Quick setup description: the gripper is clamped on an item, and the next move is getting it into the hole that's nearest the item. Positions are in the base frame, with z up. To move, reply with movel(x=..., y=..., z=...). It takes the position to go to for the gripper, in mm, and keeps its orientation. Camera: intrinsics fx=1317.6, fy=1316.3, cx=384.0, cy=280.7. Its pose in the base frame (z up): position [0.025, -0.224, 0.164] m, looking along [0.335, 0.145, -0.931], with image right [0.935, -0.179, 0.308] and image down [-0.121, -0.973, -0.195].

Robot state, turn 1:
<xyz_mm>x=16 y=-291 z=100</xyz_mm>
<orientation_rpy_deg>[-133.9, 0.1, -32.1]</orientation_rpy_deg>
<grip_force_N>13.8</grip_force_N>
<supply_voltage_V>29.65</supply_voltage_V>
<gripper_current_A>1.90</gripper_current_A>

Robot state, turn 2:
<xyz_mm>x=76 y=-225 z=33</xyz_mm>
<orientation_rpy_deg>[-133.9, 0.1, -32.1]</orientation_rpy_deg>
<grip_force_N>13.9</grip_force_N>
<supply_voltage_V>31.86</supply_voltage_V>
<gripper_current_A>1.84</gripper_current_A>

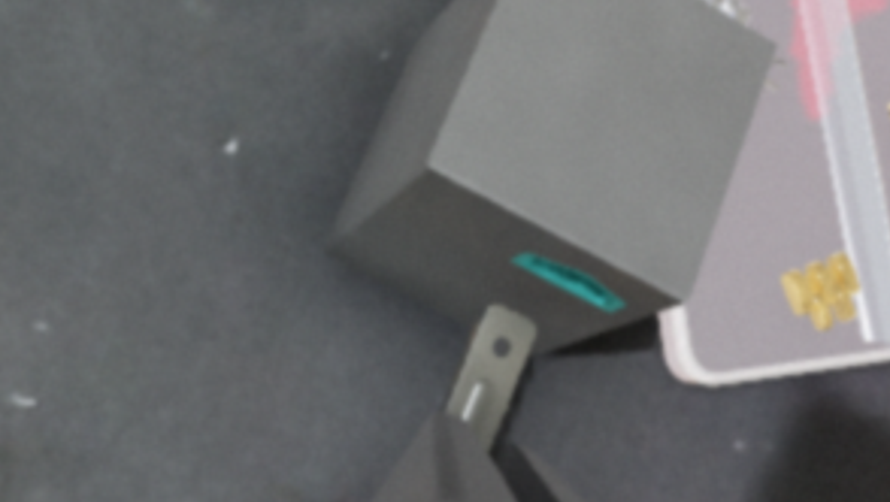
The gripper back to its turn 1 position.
movel(x=16, y=-291, z=100)

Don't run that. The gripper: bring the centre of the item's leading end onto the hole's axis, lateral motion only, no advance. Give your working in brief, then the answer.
Now at x=76 y=-225 z=33
Move by x=4 y=-3 z=1
x: 76 + 4 = 80
y: -225 - 3 = -228
z: 33 + 1 = 34
Answer: movel(x=80, y=-228, z=34)
